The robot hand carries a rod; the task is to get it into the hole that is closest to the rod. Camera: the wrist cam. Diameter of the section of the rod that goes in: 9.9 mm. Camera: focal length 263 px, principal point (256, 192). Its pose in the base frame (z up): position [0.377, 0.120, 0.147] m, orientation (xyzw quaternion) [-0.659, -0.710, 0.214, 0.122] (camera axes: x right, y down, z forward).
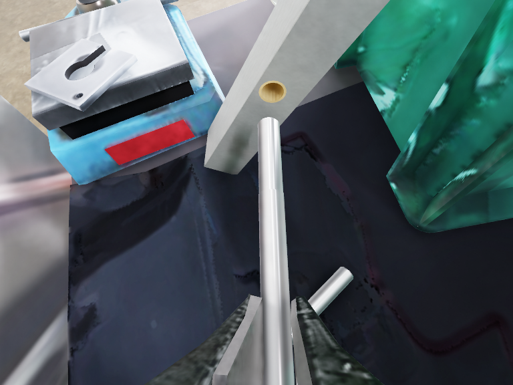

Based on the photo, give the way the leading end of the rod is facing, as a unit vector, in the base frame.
[-0.99, -0.10, 0.11]

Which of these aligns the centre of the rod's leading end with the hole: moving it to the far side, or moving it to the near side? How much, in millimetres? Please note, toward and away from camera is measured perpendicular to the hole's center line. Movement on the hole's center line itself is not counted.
1.7 mm to the far side

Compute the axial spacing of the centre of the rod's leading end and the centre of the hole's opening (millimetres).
21.8

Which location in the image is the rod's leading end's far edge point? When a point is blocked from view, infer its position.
(268, 129)

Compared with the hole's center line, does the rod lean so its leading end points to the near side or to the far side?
Near side

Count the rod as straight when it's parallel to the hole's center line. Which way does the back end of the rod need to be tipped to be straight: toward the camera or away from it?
The back end needs to be tipped toward the camera.

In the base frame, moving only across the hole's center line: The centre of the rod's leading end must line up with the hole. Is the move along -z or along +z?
-z

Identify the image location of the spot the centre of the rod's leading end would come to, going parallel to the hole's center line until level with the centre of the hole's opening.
(267, 89)

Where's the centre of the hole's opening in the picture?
(272, 92)

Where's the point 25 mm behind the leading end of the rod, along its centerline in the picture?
(270, 171)

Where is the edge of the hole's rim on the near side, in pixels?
(272, 82)

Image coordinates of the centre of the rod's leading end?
(268, 123)

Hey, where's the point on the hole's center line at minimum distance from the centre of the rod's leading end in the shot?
(273, 125)

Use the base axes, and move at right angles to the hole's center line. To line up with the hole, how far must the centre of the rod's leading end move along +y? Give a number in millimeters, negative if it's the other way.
2.2

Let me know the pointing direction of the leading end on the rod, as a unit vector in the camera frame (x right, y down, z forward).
[-0.01, -0.93, 0.37]

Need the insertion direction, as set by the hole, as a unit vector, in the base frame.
[-1.00, -0.09, 0.00]

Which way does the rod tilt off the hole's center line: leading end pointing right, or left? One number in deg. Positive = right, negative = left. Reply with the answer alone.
-1

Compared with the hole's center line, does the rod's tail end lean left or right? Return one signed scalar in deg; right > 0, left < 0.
1
